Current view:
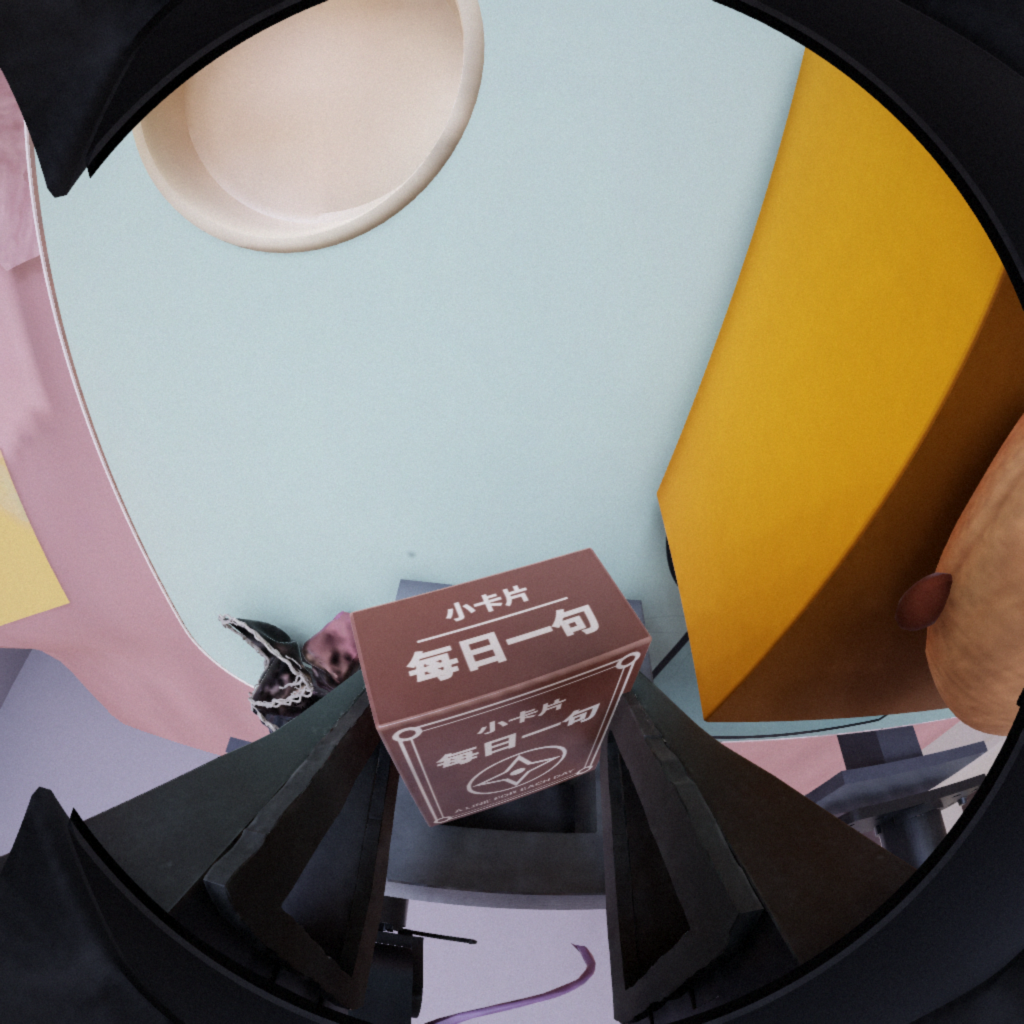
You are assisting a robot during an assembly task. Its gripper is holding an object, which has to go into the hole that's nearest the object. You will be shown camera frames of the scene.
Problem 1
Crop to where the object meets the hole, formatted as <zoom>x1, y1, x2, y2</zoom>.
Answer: <zoom>300, 540, 710, 950</zoom>
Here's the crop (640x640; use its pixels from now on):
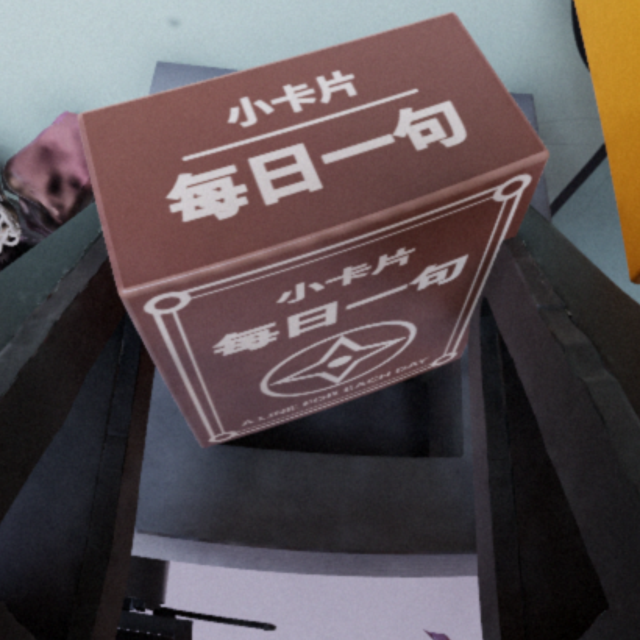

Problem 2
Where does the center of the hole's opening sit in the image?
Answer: (334, 388)

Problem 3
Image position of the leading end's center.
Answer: (311, 347)

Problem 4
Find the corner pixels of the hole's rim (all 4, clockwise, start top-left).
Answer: (212, 314), (459, 331), (463, 457), (196, 441)

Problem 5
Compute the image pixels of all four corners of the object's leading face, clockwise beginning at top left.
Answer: (162, 328), (407, 250), (462, 358), (201, 450)

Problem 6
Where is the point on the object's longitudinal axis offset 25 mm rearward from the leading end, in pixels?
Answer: (310, 277)

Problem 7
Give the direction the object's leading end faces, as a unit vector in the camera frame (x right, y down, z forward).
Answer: [-0.02, 0.74, 0.67]

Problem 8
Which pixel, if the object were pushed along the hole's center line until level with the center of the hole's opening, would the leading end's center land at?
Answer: (303, 386)

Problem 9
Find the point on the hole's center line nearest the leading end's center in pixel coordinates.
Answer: (346, 349)

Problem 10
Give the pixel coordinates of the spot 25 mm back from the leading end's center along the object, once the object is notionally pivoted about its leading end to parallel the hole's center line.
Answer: (325, 275)

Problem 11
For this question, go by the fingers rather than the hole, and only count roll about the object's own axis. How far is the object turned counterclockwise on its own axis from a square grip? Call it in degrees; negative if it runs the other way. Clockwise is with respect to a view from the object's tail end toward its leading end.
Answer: 23

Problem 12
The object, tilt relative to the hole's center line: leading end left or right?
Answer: right

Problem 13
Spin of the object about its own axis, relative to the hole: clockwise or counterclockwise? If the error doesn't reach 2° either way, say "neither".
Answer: counterclockwise

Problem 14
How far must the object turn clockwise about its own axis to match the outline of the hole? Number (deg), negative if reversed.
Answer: 24

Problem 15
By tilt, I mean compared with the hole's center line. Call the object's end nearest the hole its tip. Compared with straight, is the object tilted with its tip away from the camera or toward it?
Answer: It's tilted with its tip away from the camera.

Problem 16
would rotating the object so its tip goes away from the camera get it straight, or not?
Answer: no
